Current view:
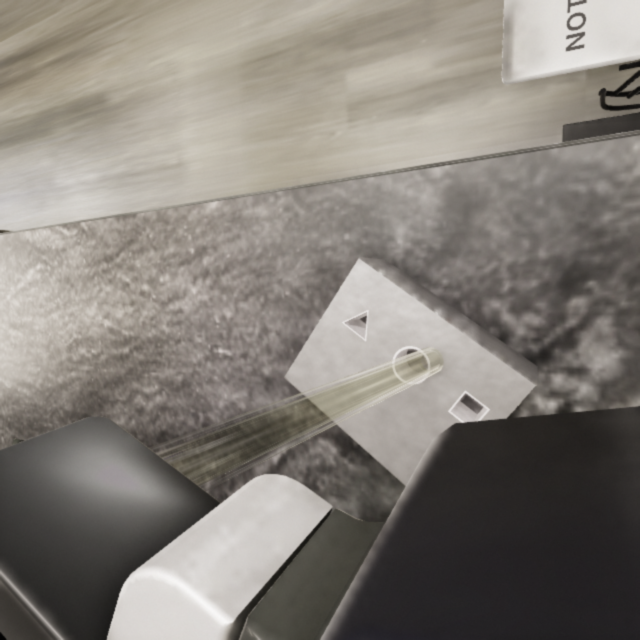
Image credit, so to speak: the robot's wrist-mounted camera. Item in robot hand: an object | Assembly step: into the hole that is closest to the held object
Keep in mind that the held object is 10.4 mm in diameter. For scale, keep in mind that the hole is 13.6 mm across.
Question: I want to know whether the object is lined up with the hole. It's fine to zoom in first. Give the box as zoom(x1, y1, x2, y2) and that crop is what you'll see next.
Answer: zoom(350, 260, 500, 410)
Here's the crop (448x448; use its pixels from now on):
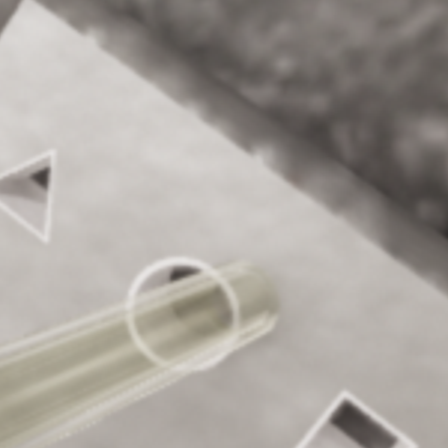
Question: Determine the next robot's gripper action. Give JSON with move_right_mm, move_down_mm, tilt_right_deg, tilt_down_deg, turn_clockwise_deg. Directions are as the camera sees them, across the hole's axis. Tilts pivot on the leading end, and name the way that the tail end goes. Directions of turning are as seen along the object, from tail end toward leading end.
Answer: {"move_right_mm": -8.2, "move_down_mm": 3.0, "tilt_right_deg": 8, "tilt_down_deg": 0, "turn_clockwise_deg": 0}
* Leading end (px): x=241, y=300
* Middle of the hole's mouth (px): x=181, y=314
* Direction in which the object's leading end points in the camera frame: [0.58, -0.08, 0.81]
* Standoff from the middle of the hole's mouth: 0.001 m
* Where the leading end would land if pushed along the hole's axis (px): x=243, y=298
